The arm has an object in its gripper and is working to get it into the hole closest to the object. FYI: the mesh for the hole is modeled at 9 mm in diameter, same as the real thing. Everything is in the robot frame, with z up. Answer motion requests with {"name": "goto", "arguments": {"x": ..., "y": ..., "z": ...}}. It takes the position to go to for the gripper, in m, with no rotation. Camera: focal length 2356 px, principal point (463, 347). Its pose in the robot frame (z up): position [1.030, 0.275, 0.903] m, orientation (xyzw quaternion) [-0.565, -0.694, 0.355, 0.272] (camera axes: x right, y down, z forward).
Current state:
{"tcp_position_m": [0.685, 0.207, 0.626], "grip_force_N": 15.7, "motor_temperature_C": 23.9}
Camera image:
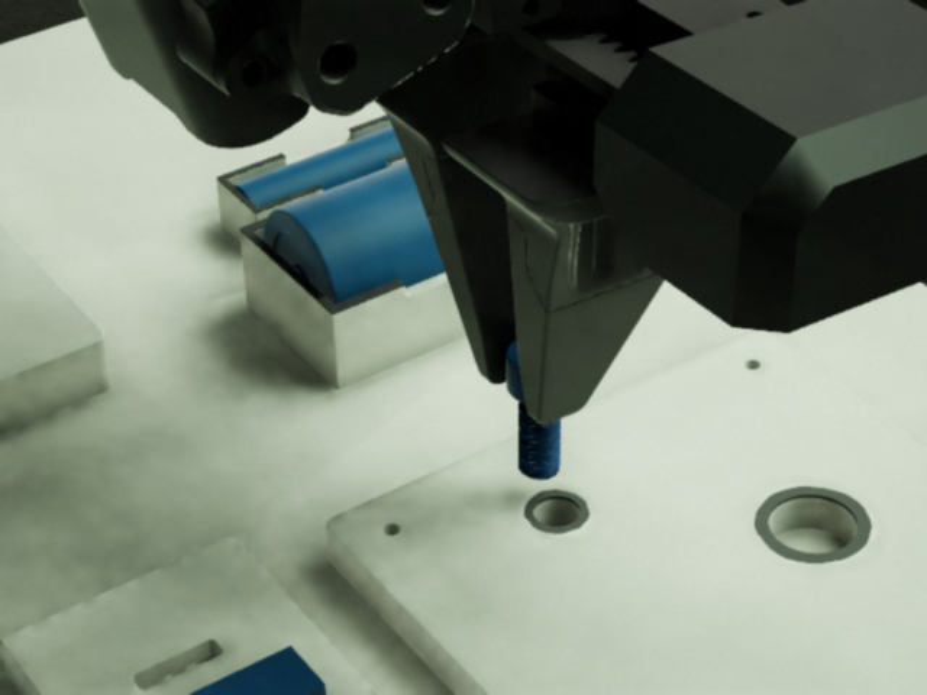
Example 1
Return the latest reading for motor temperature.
23.9 C

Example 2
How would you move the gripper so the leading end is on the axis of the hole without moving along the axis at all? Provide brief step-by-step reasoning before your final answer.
Now at [0.685, 0.207, 0.626]
Move by [0.005, 0.004, 0.000]
x: 0.685 + 0.005 = 0.690
y: 0.207 + 0.004 = 0.211
z: 0.626 + 0.000 = 0.626
So: {"name": "goto", "arguments": {"x": 0.690, "y": 0.211, "z": 0.626}}

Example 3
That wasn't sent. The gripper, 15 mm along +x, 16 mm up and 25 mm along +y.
{"name": "goto", "arguments": {"x": 0.700, "y": 0.232, "z": 0.642}}
